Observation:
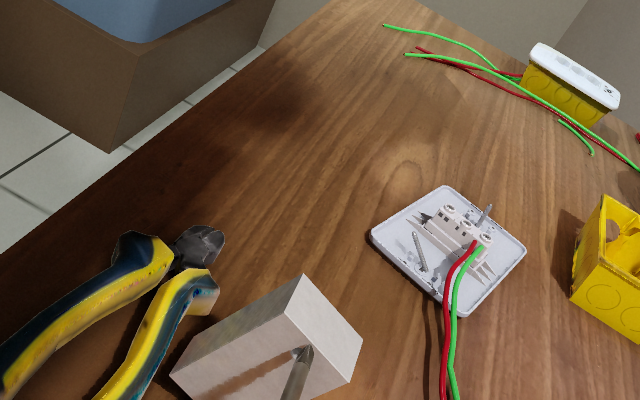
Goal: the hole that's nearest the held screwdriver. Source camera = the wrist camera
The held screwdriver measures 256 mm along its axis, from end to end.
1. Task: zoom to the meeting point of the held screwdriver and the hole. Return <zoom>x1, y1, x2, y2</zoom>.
<zoom>260, 280, 380, 400</zoom>
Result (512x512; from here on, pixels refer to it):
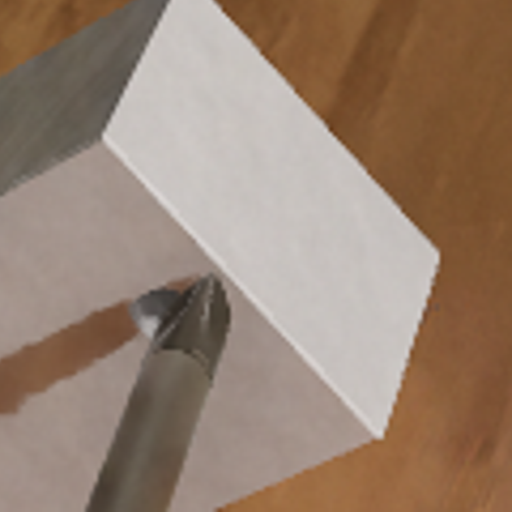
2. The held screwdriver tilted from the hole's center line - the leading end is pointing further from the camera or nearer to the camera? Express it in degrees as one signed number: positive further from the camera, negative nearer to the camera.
9.5
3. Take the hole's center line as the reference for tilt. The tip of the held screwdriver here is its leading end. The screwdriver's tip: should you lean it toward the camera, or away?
toward
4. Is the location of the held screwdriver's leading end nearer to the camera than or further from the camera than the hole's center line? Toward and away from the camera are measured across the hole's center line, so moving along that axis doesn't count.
nearer
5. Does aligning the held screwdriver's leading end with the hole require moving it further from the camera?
yes
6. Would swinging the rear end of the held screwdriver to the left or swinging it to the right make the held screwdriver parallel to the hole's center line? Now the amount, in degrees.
1.3 degrees left
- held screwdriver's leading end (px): (213, 276)
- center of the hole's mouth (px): (167, 318)
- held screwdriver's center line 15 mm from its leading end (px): (174, 380)
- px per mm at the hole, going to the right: 11.5
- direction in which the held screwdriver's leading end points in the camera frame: [0.19, -0.35, 0.92]
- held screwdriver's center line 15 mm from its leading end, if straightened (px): (161, 400)
